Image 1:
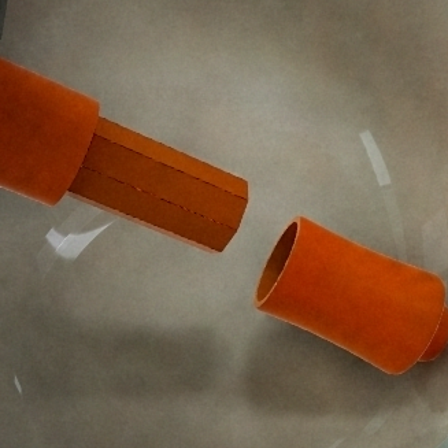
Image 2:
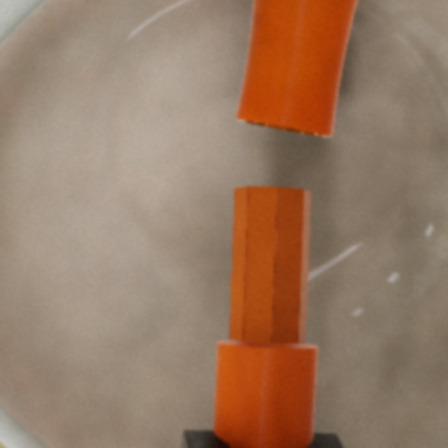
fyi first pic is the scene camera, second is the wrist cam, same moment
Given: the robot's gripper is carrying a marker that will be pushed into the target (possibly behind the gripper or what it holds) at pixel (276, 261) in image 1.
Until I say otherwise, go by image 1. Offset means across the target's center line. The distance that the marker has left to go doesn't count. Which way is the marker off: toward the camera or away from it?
Toward the camera, 4 mm.

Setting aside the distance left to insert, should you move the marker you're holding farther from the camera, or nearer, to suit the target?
Farther

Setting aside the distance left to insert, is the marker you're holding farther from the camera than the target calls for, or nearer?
Nearer

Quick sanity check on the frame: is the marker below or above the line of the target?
Above

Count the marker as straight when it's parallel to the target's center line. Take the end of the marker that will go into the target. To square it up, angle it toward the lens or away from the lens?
Toward the lens

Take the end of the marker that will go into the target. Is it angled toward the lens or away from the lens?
Away from the lens

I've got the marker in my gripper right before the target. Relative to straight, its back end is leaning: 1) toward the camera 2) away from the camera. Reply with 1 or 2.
1

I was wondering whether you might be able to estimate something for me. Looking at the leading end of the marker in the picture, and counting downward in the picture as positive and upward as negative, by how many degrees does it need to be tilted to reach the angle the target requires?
+2°

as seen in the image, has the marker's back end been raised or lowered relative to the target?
it's been lowered.
